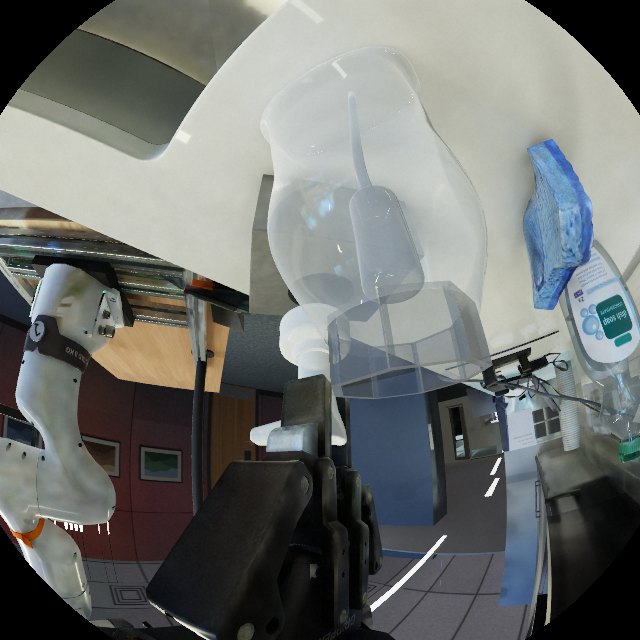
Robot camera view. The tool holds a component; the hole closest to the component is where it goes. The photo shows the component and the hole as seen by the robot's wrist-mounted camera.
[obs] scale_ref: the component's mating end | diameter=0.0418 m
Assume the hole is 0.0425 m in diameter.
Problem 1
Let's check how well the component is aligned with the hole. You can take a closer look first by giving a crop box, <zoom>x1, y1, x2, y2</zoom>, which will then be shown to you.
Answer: <zoom>220, 230, 420, 430</zoom>
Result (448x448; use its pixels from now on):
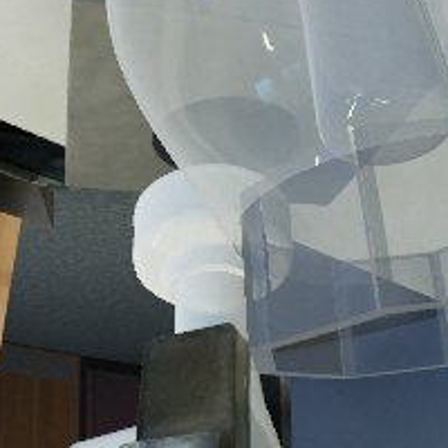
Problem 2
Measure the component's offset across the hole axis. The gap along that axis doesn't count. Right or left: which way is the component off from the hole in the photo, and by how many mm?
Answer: Left, 5 mm
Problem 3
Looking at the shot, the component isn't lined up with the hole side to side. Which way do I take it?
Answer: Right
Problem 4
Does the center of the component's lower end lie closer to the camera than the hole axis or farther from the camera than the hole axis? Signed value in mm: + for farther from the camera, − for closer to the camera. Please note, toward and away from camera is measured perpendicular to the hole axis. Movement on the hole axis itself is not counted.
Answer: +2
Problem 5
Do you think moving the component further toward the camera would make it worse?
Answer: No
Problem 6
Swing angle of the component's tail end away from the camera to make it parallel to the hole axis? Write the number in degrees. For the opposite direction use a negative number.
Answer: +16.8
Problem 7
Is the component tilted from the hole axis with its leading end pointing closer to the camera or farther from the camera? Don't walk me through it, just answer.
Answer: Farther
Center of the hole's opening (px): (227, 141)
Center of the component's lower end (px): (212, 220)
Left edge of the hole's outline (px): (152, 144)
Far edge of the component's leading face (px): (215, 267)
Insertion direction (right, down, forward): [-0.04, -0.90, 0.44]
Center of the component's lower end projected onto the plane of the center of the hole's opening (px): (209, 146)
